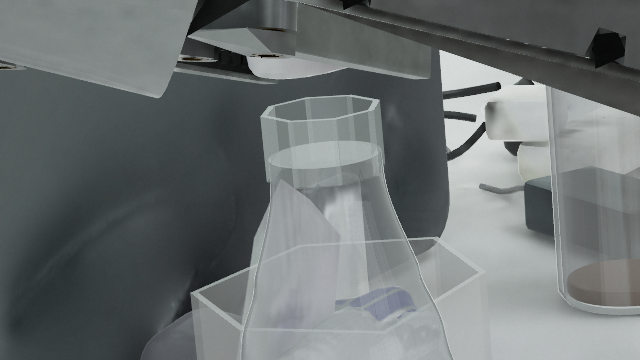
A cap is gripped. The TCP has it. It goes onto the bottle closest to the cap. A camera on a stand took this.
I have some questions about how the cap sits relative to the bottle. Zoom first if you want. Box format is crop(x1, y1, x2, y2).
crop(180, 0, 440, 260)
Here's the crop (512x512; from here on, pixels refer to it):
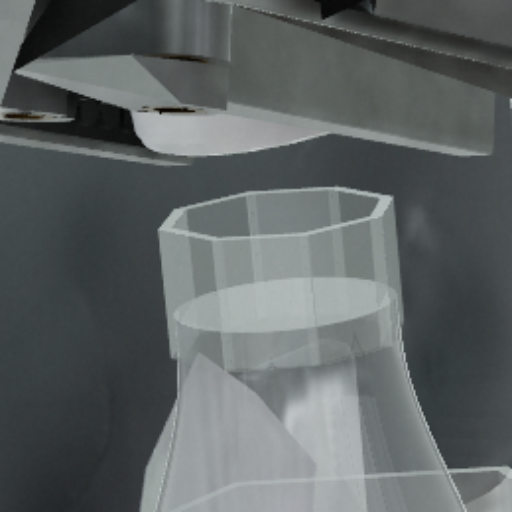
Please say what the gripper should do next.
Swing the cap's rear end 7° to the right and 3° away from the viewer, pivoting on its leading end. Shift the cap 1.5 mm to the left. Then slide it straight on.
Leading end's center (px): [280, 116]
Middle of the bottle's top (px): [274, 212]
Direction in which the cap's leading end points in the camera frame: [0.21, 0.94, 0.28]
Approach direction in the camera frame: [0.08, 0.97, 0.24]
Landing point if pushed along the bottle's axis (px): [287, 209]
